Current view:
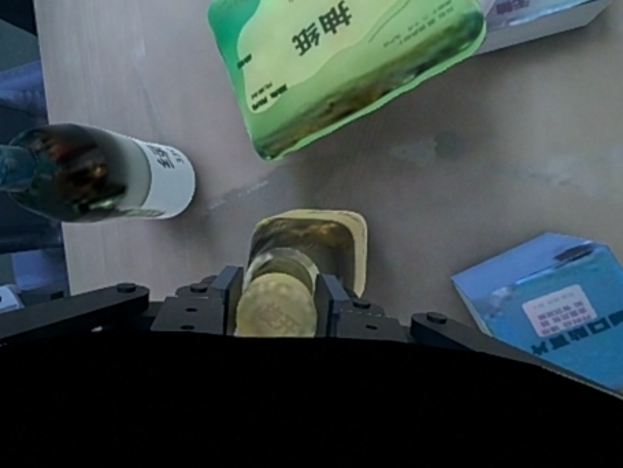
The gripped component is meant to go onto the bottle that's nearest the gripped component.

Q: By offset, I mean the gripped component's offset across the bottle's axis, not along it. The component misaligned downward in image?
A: Yes
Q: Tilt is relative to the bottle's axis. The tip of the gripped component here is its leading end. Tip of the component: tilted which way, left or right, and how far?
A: 13.7° to the left
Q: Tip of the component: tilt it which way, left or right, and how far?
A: 13.7° to the right
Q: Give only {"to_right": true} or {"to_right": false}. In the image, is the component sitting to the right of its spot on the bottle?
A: {"to_right": true}
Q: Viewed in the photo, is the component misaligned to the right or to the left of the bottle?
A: Right
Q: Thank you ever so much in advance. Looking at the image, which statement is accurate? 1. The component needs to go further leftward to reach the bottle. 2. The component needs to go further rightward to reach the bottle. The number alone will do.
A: 1
